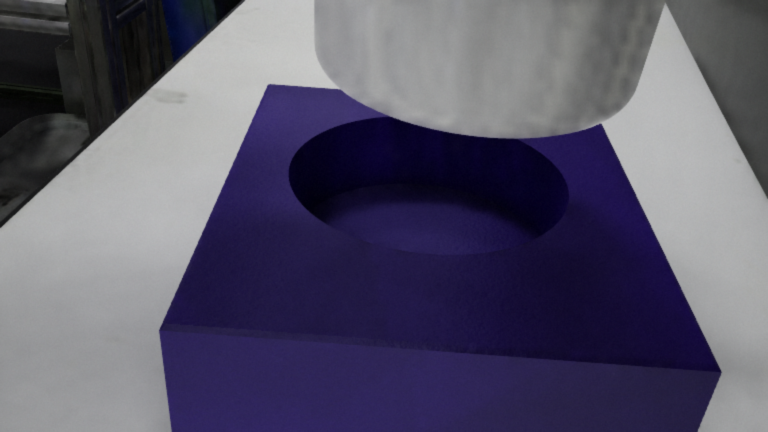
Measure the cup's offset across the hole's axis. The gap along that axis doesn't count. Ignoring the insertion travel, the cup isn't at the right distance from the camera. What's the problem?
It's too close to the camera.
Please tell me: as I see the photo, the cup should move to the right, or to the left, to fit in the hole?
To the left
